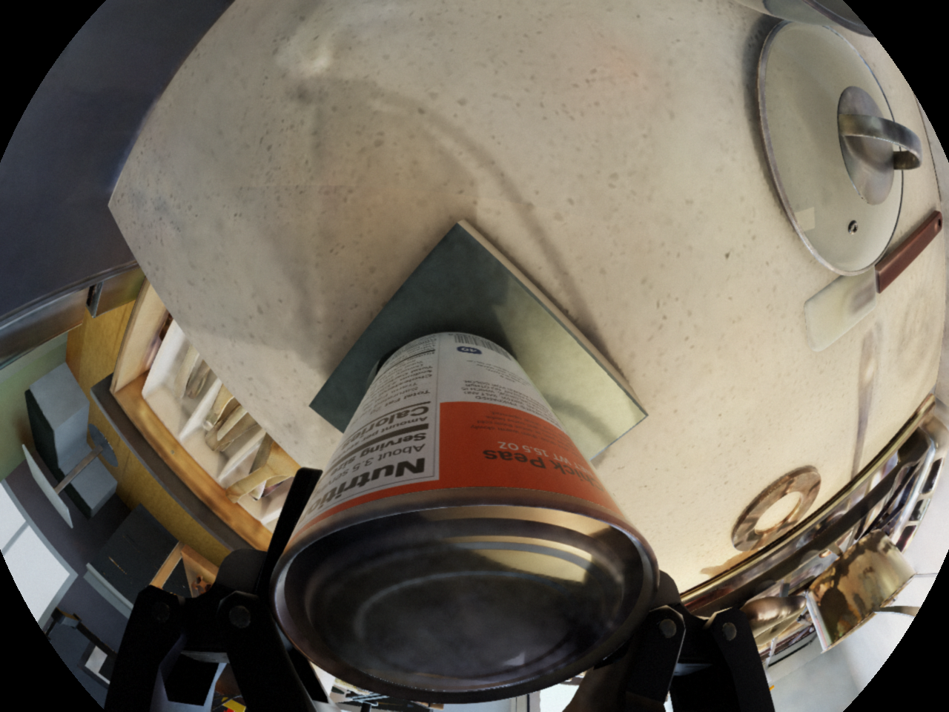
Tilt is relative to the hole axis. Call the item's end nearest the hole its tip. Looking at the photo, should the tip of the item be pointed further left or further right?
It should be pointed further right.
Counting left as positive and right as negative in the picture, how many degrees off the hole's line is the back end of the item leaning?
-6°
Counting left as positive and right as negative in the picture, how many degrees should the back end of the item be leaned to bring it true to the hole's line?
6°
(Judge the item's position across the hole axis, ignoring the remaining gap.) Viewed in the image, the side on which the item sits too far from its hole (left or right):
Right
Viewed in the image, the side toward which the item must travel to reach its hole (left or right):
Left
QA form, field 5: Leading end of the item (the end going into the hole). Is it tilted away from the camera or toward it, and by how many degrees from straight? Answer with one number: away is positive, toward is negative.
12°
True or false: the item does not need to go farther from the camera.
False
